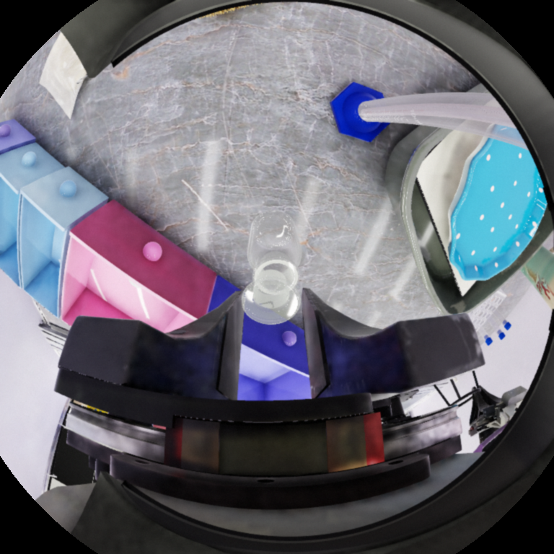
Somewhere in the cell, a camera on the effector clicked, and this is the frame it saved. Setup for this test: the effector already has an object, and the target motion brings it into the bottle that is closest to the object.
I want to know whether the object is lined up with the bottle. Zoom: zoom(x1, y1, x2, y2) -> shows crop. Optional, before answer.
zoom(220, 220, 320, 320)
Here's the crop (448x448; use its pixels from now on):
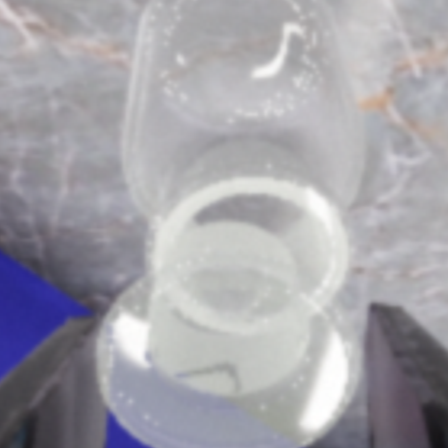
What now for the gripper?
Tilt the object's tail end 4 deg further from the camera, pivoting on its leading end. Shift the object 4 mm to the right and 2 mm nearer to the camera. Then slide it straight in.
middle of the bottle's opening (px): [251, 259]
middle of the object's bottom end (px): [227, 280]
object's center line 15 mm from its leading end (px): [227, 337]
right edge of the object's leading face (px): [297, 277]
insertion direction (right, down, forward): [-0.04, -0.60, 0.80]
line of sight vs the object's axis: 34 deg
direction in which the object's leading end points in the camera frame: [-0.03, -0.54, 0.84]
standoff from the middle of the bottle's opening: 2 mm
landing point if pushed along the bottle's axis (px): [227, 272]
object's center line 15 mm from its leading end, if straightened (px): [229, 343]
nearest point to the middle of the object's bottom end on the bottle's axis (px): [252, 267]
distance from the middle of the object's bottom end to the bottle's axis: 5 mm
